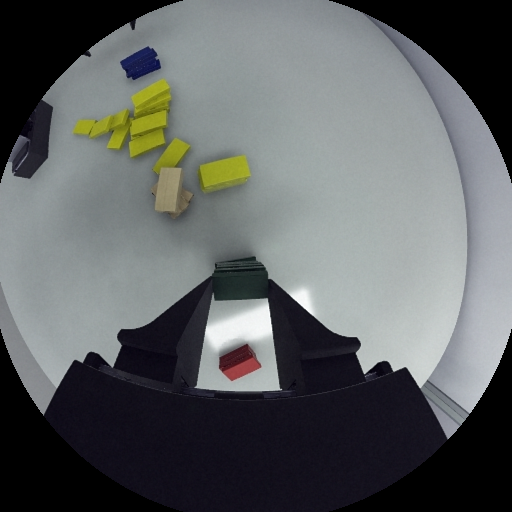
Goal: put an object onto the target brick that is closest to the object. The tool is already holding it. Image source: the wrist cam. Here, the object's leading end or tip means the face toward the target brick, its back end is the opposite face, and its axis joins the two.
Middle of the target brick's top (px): [240, 281]
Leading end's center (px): [240, 283]
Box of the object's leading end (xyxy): [212, 270, 267, 296]
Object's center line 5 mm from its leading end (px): [240, 287]
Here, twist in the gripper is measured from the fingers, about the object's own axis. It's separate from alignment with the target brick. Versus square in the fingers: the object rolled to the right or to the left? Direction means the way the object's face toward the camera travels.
Left
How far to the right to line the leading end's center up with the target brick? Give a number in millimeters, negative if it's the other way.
0.3
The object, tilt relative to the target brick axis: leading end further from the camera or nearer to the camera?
Nearer
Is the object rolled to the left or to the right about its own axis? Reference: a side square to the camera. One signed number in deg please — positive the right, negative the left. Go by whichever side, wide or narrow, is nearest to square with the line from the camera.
-5
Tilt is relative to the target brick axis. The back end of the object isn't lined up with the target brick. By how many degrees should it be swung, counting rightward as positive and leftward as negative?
+9°
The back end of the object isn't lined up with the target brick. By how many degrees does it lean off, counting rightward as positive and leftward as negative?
-9°
